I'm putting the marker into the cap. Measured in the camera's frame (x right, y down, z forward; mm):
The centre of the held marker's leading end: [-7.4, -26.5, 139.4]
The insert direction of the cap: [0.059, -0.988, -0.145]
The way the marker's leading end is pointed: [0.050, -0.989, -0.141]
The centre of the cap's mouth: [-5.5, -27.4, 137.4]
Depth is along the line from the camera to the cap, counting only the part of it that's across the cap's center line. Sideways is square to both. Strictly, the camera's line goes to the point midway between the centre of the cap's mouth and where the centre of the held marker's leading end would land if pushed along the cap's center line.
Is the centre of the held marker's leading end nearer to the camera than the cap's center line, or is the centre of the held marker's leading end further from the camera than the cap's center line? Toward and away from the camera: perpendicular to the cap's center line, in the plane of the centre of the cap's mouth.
further
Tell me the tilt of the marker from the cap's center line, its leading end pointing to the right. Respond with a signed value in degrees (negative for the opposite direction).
-0.5
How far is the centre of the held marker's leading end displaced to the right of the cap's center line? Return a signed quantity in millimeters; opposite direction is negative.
-2
